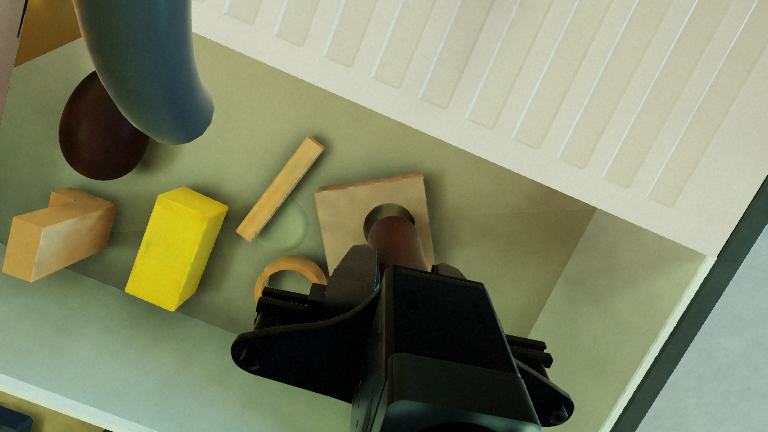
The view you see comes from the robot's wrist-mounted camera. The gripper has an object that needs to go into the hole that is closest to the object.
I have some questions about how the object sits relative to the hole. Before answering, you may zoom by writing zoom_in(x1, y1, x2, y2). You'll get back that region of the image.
zoom_in(320, 170, 440, 290)
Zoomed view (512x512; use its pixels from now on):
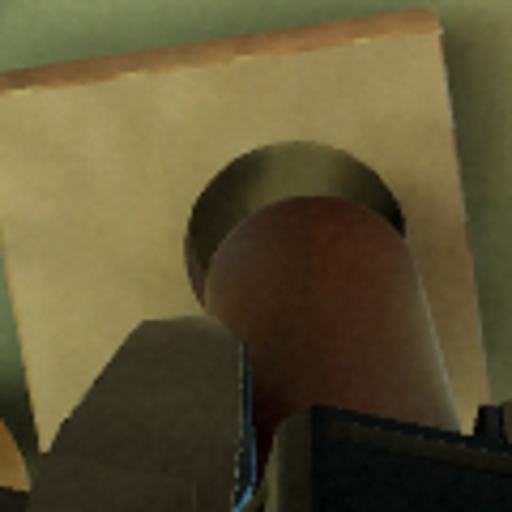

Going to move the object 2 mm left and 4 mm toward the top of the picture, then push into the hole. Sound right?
No. Swing the object's tail end 2° left and 5° toward the top of the picture, pivoting on its leading end. Then make that move, and guide it straight in.

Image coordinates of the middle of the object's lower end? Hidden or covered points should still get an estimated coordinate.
(313, 296)

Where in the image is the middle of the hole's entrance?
(296, 251)

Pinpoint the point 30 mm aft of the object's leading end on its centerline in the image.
(323, 392)

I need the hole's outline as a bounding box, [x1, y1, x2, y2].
[185, 141, 408, 358]

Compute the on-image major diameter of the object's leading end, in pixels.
217 px

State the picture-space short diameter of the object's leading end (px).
203 px

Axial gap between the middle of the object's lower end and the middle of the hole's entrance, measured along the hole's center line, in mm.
Can't tell exactly when looking along the axis: roughly 0 to 22 mm. A side view would settle it.

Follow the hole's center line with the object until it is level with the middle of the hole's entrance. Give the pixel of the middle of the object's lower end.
(313, 285)

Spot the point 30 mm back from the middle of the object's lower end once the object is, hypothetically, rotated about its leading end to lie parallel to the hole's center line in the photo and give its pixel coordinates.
(312, 370)
